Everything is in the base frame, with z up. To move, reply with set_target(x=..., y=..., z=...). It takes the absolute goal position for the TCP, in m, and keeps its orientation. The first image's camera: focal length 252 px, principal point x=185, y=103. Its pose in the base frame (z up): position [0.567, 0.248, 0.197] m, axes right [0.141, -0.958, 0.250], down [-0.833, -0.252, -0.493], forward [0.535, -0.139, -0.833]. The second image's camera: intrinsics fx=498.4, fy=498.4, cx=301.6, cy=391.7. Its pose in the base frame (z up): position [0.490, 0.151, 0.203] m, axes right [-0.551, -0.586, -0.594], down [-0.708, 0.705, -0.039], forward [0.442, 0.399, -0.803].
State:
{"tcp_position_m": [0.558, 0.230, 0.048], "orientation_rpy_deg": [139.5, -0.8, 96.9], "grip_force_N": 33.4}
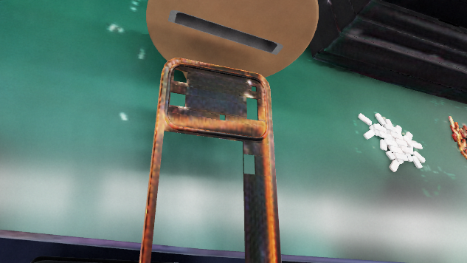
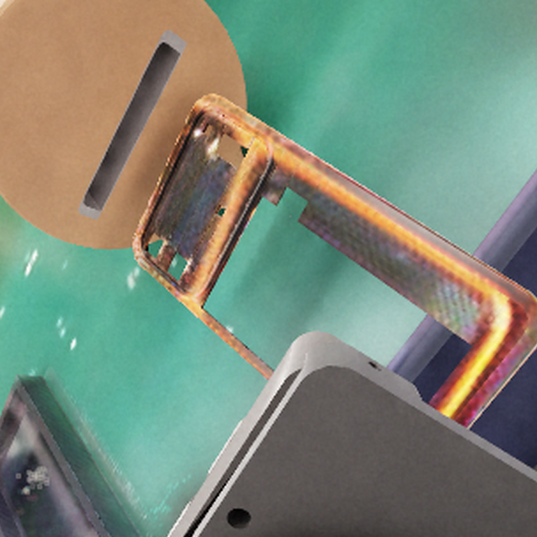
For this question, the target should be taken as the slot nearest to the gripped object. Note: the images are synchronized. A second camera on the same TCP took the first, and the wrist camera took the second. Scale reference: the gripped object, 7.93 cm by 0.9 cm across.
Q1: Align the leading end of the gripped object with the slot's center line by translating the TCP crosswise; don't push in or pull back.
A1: set_target(x=0.558, y=0.228, z=0.056)
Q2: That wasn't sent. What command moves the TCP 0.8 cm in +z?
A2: set_target(x=0.558, y=0.230, z=0.056)
